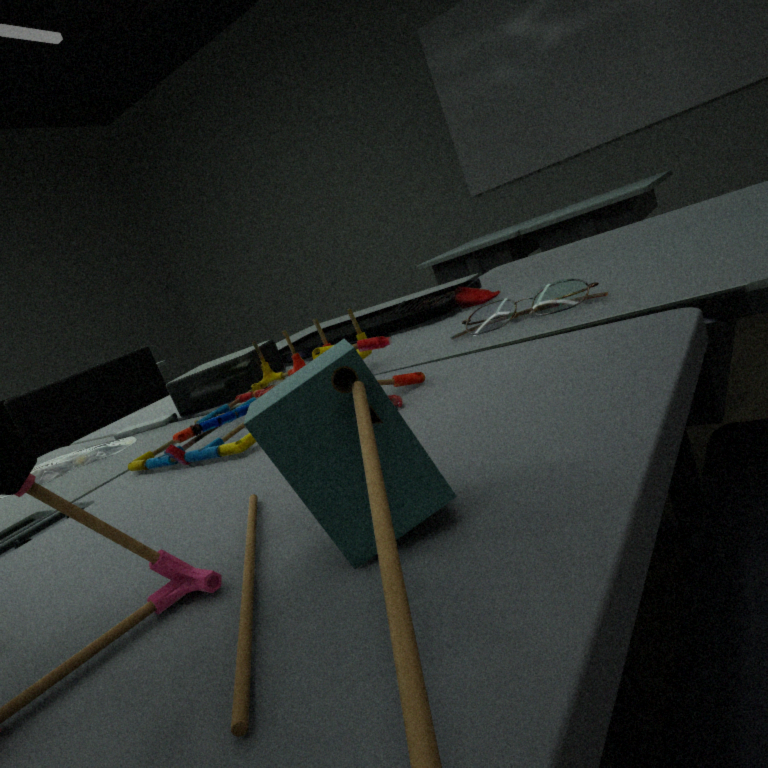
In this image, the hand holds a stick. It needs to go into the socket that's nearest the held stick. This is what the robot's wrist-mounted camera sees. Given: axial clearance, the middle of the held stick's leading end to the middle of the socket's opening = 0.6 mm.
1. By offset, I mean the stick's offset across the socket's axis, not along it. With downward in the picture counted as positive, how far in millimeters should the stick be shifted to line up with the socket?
-3 mm

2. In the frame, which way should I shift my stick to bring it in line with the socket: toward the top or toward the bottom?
top

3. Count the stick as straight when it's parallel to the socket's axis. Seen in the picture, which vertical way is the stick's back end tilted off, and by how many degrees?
Down, 16°

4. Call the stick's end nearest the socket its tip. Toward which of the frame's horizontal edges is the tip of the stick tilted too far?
Toward the top edge

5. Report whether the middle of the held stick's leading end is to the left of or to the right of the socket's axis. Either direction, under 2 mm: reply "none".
Right

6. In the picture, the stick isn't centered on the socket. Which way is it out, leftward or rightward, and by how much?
Rightward, 5 mm

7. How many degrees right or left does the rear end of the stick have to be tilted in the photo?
2° right.

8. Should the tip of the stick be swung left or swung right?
It should be swung left.

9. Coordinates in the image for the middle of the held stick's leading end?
(358, 386)

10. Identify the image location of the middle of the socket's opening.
(344, 379)

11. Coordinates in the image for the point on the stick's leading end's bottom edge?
(358, 392)

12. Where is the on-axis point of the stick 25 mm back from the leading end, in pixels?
(363, 418)

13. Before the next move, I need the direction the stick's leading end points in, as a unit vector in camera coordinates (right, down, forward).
[-0.12, -0.42, 0.90]

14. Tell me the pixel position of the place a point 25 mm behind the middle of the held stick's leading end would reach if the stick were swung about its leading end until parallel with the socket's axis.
(367, 398)

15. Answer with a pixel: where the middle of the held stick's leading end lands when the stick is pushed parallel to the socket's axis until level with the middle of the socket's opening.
(357, 386)
